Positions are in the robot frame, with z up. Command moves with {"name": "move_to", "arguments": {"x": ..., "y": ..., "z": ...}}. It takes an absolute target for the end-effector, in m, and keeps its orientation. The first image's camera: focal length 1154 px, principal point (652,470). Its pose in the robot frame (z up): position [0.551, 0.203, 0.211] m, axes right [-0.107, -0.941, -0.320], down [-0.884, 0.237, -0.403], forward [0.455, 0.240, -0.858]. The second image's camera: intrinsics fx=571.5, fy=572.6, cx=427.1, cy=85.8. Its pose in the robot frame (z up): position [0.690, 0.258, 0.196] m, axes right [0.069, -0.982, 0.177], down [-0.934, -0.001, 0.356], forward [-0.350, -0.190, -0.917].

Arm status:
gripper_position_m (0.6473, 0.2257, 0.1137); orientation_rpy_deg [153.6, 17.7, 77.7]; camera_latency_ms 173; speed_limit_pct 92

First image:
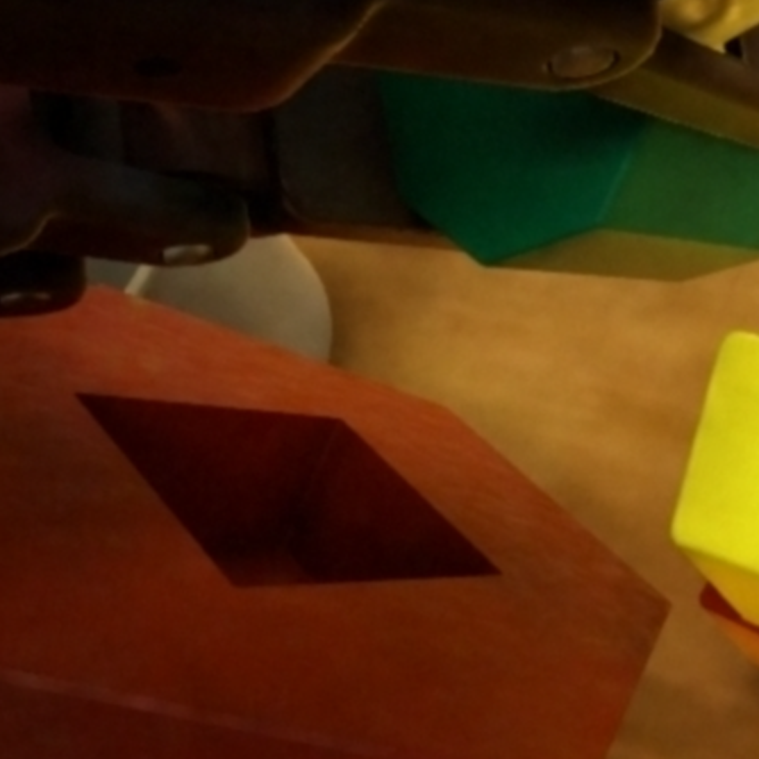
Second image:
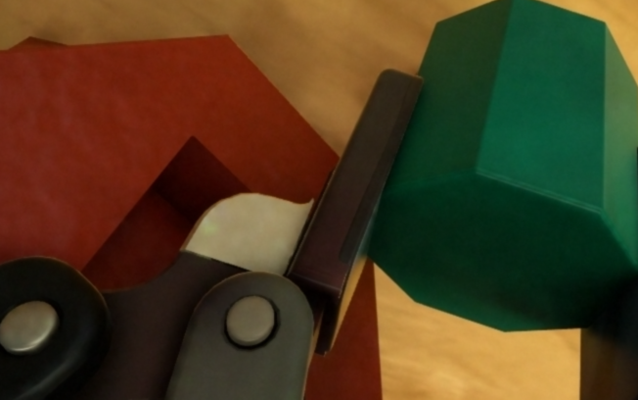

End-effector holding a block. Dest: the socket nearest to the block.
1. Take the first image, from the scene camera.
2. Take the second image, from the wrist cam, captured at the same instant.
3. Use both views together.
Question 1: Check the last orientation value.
[153.6, 17.7, 77.7]

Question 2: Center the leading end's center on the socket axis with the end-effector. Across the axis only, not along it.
{"name": "move_to", "arguments": {"x": 0.6486, "y": 0.2347, "z": 0.1263}}

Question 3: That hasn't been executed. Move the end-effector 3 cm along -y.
{"name": "move_to", "arguments": {"x": 0.6473, "y": 0.1957, "z": 0.1137}}
